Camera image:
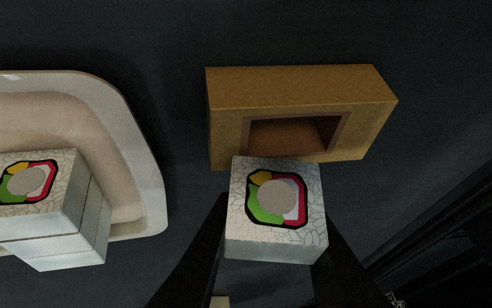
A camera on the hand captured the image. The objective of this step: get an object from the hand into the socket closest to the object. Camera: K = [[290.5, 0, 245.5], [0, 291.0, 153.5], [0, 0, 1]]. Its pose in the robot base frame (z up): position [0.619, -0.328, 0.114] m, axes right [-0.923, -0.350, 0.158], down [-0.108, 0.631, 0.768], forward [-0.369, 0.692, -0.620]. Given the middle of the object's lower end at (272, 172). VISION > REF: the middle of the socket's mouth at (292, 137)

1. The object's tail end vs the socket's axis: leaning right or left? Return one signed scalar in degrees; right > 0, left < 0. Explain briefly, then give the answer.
Leading end at (272, 172)
30 mm back along its center line: (272, 234)
If it were straight, that would be at (288, 233)
The difference has a component of 15.4 px left
At about 2.49 px/mm, that's 15.4 / 2.49 = 6.2 mm
Its tail end leans asin(6.2 / 30) = 12° that way, so its leading end points right
Answer: -12
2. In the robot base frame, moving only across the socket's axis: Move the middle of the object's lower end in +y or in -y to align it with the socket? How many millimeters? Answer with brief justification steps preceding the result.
Move right ≈ 13.4 mm, along [-0.80, -0.60, 0.00]
Move away from the camera ≈ -7.8 mm, along [-0.60, 0.80, 0.00]
y: 13.4 × -0.6 + -7.8 × 0.8 = -14.3 mm
Answer: -y, 14.3 mm
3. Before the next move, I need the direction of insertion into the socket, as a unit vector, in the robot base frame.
[0.00, 0.00, -1.00]
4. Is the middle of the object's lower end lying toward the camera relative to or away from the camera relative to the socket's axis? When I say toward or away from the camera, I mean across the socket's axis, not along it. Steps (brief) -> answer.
Leading end at (272, 172), socket at (292, 137)
Gap along the axis ≈ 10.3 mm
Pushed straight in, it lands at (267, 155)
Its miss has a component of 10.2 px away from the camera
Scale that way ≈ 1.31 px/mm
Offset = 10.2 / 1.31 = 7.8 mm
Answer: away
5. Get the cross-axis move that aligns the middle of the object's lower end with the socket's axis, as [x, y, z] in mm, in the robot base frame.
[-6.1, -14.2, 0.0]
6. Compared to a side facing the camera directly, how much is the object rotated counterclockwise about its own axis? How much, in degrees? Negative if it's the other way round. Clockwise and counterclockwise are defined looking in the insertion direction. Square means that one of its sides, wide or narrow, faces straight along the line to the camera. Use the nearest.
-9
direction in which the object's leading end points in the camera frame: [0.05, -0.79, 0.61]
